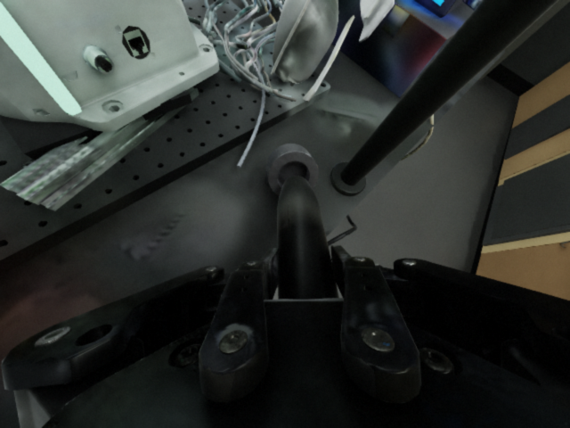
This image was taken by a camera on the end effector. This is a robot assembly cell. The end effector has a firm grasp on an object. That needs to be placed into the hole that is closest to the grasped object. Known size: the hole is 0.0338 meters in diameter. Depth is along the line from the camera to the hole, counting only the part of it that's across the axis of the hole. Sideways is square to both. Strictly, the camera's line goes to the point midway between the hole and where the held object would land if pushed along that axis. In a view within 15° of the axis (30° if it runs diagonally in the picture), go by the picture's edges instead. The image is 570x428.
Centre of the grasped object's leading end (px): (295, 184)
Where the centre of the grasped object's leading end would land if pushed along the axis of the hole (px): (294, 182)
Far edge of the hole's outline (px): (298, 190)

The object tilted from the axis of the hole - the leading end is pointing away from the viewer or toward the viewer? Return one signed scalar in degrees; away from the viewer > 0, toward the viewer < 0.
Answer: -13

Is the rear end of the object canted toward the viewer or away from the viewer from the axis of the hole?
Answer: Away
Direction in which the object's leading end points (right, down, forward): [-0.04, -0.79, 0.61]
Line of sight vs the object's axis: 43°
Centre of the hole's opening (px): (293, 177)

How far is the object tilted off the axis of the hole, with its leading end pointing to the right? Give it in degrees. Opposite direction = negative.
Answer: 10

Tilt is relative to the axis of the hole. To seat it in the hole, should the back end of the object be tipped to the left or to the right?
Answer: right

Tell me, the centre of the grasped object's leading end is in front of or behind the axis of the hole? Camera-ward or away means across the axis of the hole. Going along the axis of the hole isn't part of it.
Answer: Behind

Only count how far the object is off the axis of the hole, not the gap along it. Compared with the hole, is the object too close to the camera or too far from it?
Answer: Too far
